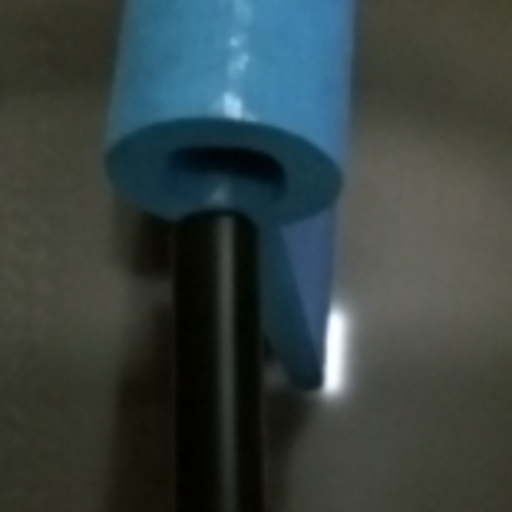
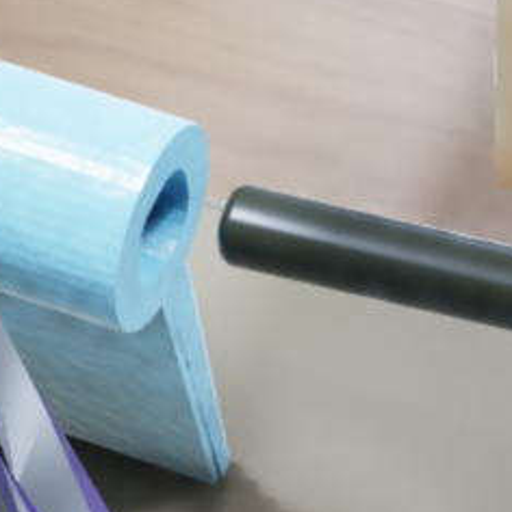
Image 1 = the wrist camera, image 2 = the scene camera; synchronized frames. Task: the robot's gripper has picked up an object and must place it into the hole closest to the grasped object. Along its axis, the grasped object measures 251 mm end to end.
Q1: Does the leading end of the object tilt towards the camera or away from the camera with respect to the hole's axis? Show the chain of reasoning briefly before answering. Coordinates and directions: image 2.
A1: If it were straight, the object would be seen about 73° from end-on
It's seen about 77° from end-on
Its back end leans 77 - 73 = 4° away from the camera, so its leading end points towards the camera
=> towards
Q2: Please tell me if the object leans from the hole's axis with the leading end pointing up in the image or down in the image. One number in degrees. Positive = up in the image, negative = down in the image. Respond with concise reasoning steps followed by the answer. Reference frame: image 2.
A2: Leading end at [224, 222]
20 mm back along its center line: [414, 266]
If it were straight, that would be at [407, 281]
The difference has a component of 16.9 px up in the image
At about 9.96 px/mm, that's 16.9 / 9.96 = 1.7 mm
Its back end leans asin(1.7 / 20) = 5° that way, so its leading end points down in the image
=> -5
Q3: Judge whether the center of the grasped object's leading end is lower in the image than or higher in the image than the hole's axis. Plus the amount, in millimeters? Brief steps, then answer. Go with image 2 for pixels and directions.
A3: Leading end at [224, 222], hole at [163, 228]
Gap along the axis ≈ 7.1 mm
Pushed straight in, it lands at [160, 201]
Its miss has a component of 25.3 px up in the image
Scale that way ≈ 9.75 px/mm
Offset = 25.3 / 9.75 = 2.6 mm
=> 2.6 mm higher
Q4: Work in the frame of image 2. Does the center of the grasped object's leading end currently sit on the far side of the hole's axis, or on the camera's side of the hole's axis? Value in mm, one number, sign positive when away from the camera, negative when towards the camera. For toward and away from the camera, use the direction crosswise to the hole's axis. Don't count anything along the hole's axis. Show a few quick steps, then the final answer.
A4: Image 2: leading end at [224, 222], hole at [163, 228]
Image 1: leading end at [215, 222], hole at [223, 177]
Let g be the gap along the axis, d the offset away from image 2's camera, and s the offset downward in image 2
s ≈ -2.6 mm
In image 2 it looks 5.7 mm out along the axis: 0.95 g + 0.3 d = 5.7
In image 1 it looks -0.3 mm across the axis (right is positive): 0.63 d - 0.78 s = -0.3
Solving: g = 7.2 mm, d = -3.7 mm
=> -3.7
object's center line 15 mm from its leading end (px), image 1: [218, 376]
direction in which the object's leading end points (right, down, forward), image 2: [-0.97, -0.22, 0.14]
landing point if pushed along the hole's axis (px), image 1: [222, 154]
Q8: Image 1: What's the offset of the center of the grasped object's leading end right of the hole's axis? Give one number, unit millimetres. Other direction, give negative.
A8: -0.3
